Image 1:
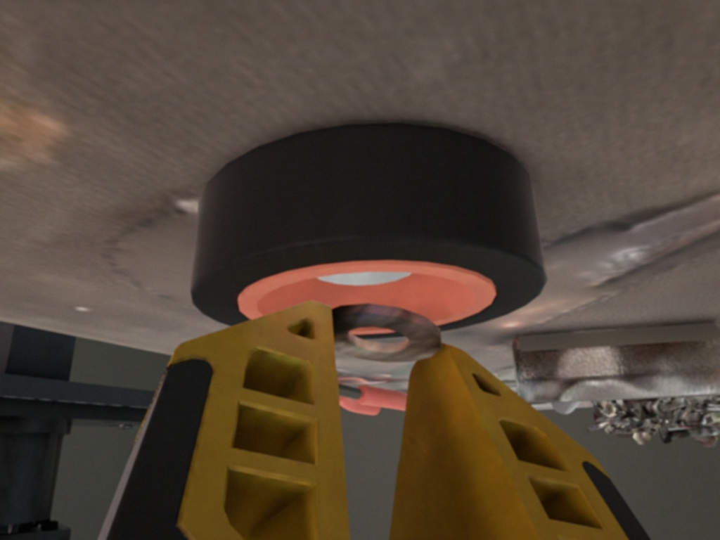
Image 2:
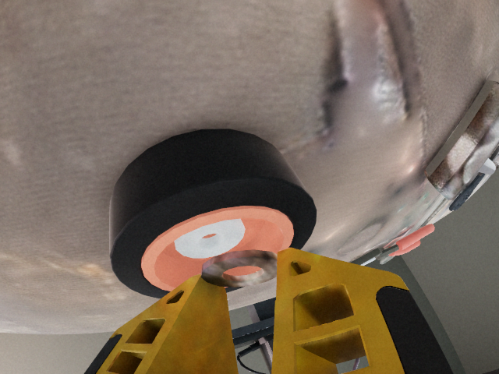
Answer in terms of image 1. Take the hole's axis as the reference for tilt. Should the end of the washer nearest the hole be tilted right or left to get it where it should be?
left
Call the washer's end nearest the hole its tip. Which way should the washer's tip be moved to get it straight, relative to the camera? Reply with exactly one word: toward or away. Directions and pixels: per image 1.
toward
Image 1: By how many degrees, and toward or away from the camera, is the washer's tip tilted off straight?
11 degrees, away from the camera.
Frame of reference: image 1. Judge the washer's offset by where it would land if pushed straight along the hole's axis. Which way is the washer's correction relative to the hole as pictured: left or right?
Left
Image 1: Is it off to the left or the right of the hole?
right
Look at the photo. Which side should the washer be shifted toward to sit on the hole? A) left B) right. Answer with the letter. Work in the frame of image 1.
A
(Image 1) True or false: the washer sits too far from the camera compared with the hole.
True
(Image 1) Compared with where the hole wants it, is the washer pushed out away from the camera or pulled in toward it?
Pushed out
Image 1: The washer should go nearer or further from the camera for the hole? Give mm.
Nearer, 5 mm.
